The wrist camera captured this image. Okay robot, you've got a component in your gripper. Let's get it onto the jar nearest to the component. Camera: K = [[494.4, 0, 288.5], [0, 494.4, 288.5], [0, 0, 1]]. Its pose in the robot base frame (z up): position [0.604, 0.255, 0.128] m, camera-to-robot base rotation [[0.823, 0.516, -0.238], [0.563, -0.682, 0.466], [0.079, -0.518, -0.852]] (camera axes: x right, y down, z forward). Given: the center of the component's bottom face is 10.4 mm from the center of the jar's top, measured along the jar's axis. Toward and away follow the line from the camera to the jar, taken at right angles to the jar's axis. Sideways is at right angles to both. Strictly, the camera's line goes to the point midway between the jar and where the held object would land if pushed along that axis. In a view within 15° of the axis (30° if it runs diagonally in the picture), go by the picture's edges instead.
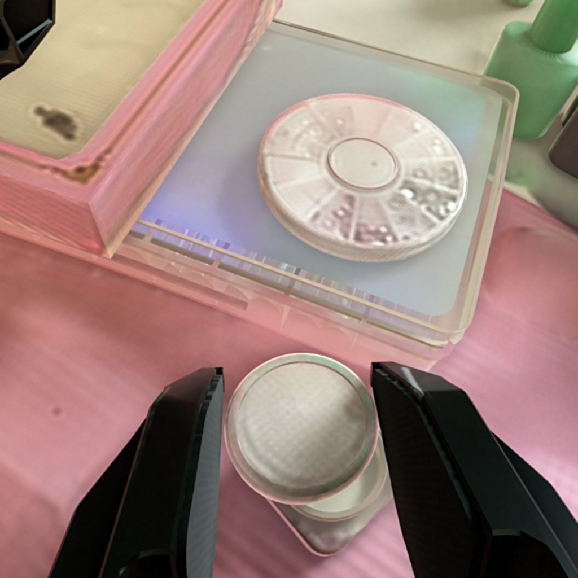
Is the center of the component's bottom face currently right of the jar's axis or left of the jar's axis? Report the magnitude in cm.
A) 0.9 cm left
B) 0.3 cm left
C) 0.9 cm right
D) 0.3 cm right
A
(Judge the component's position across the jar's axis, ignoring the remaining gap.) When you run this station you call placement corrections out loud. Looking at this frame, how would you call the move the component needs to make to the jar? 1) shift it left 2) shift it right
2
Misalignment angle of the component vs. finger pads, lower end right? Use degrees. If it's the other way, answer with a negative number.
0
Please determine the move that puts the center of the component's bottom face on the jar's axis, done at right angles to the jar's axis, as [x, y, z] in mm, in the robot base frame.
[8.6, 1.6, 0.0]
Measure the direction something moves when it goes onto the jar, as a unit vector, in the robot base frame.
[0.00, 0.00, -1.00]
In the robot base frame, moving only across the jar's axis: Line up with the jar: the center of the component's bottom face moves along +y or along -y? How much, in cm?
+y, 0.2 cm
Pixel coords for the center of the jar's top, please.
(331, 458)
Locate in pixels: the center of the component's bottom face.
(300, 429)
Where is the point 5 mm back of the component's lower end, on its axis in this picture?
(302, 422)
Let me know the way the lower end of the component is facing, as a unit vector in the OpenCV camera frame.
[-0.04, 0.51, 0.86]
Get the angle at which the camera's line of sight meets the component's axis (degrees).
15 degrees
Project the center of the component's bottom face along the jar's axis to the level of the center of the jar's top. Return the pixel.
(296, 441)
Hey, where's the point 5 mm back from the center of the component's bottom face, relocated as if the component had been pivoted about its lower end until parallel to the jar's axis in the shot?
(303, 422)
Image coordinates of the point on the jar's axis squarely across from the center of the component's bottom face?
(338, 447)
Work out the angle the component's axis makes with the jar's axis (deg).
2 degrees
